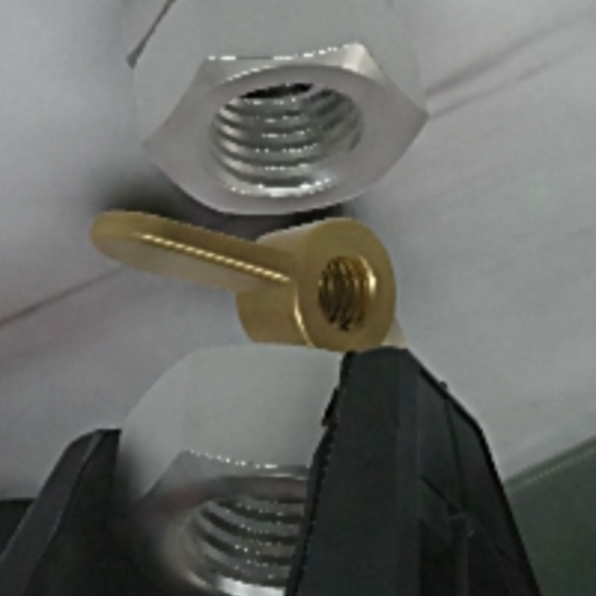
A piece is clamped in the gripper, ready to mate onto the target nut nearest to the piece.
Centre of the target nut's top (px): x=289, y=143
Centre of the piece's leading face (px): x=281, y=426
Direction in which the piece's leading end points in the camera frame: [0.06, -0.71, 0.70]
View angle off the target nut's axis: 53 degrees
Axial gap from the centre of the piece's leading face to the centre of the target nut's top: 27 mm
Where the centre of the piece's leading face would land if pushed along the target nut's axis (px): x=246, y=171
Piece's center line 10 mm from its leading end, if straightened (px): x=296, y=537
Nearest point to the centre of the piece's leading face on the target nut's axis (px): x=329, y=399
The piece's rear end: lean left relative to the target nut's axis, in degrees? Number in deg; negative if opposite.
10
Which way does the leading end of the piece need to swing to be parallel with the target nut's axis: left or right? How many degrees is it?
10 degrees left
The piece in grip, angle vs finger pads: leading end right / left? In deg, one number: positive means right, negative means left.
0
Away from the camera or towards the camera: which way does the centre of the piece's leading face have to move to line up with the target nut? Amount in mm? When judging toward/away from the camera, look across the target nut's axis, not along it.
3 mm towards
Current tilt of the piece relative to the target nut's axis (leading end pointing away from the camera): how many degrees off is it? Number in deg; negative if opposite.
7
